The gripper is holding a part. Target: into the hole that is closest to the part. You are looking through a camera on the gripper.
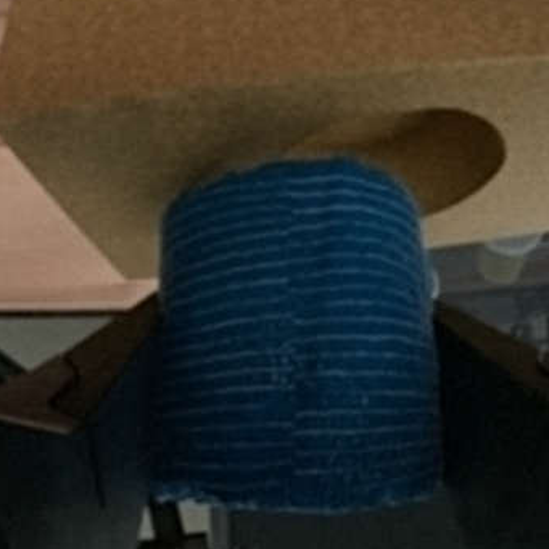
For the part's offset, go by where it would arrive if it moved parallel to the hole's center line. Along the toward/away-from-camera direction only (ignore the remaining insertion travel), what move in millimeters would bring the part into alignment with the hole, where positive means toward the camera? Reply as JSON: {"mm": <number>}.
{"mm": -5}
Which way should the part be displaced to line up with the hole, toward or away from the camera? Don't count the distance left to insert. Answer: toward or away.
away
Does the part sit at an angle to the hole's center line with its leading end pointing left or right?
right
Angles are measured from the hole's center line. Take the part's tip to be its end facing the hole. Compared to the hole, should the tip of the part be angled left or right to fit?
Left.
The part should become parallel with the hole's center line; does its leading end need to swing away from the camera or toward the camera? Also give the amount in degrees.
1° toward
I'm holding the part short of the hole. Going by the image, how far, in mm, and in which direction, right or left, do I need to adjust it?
20 mm, right
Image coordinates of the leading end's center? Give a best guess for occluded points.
(288, 211)
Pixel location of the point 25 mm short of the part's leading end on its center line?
(292, 338)
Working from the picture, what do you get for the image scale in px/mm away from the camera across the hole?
2.2
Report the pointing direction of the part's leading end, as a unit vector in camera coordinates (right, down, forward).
[0.00, -0.90, 0.44]
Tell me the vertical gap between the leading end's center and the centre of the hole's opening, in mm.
6
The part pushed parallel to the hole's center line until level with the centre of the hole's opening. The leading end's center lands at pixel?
(285, 184)
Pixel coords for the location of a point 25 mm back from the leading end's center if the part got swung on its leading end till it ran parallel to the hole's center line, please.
(303, 338)
